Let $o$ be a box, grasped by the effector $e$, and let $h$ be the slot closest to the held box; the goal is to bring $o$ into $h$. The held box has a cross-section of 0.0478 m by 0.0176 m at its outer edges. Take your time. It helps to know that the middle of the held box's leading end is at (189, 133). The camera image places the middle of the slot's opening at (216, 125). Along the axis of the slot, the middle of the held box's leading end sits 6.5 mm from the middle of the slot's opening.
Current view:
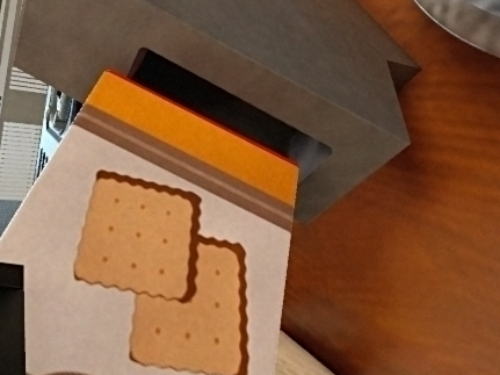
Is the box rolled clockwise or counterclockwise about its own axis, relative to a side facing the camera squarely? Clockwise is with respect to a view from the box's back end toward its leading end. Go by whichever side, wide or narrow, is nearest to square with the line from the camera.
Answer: Clockwise
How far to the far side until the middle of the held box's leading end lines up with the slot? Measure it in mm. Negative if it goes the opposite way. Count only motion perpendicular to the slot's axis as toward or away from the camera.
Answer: 0
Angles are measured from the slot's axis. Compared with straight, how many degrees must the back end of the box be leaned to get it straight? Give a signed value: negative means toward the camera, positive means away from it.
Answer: -10.7°
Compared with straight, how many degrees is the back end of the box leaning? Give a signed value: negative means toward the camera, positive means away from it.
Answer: +10.7°
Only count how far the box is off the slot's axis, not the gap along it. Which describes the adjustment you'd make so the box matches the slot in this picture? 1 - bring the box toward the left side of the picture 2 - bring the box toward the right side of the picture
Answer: 2
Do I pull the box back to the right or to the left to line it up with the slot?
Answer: right
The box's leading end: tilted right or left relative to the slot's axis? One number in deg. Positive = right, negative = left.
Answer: 0.0
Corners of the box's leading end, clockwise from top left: (107, 64), (301, 162), (260, 193), (92, 108)
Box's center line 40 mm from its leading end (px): (127, 306)
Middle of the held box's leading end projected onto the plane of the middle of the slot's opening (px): (195, 117)
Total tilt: 10.7°
